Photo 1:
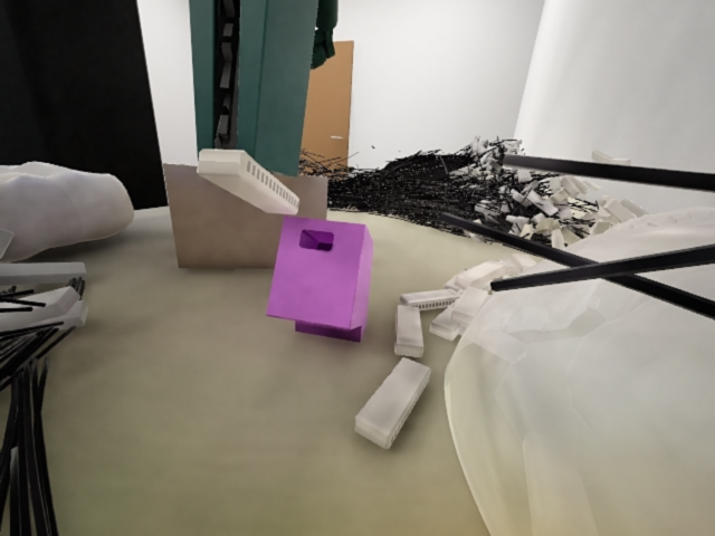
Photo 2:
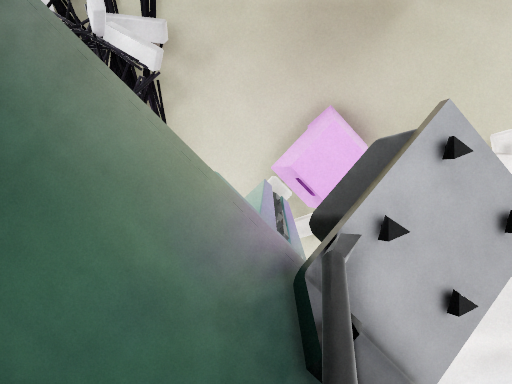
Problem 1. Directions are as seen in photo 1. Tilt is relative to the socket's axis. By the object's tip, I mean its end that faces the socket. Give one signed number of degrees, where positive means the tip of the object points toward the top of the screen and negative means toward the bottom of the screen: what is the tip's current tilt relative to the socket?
4

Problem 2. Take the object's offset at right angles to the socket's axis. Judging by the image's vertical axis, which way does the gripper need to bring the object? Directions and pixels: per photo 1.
Down

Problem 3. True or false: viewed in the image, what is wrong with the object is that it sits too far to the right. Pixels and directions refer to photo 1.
False

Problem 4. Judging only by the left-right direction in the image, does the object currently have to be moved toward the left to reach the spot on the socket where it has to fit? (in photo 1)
No

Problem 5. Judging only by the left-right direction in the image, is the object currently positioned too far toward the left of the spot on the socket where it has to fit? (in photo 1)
Yes
